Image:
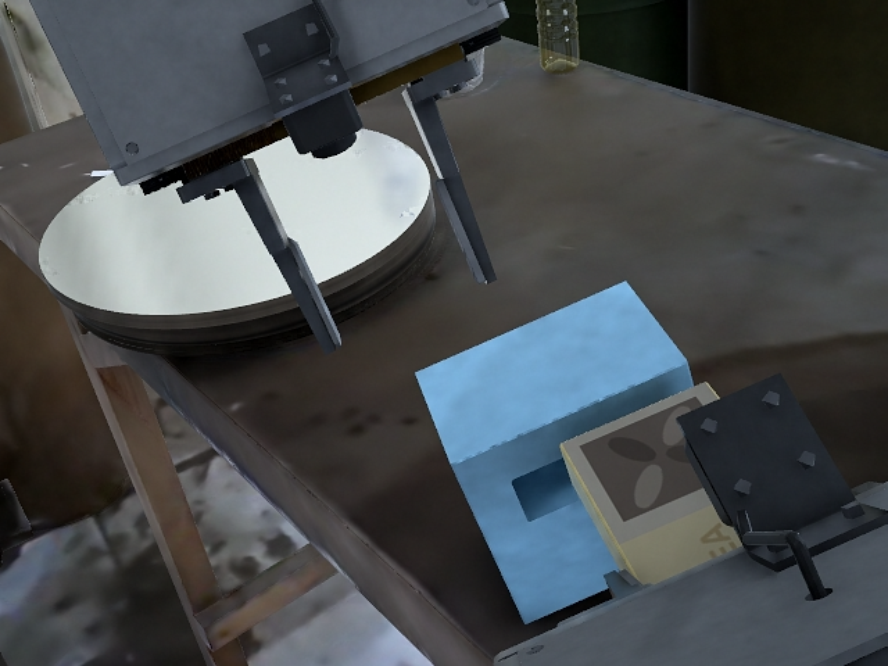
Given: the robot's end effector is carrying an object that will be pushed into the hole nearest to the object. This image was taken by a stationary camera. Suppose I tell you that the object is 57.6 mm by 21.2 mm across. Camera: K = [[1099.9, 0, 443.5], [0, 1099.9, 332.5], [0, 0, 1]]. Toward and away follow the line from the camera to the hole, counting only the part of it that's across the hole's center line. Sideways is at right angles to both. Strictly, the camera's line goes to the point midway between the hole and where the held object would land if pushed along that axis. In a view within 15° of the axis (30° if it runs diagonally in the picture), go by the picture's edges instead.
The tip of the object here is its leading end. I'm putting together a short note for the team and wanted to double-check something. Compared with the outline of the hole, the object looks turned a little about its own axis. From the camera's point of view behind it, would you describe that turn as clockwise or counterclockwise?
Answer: Clockwise

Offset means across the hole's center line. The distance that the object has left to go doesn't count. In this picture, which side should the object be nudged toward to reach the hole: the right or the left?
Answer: It should be nudged toward the left.

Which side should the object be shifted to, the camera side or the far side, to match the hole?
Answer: The far side, 17.8 mm.

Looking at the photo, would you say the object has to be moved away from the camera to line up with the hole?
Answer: Yes
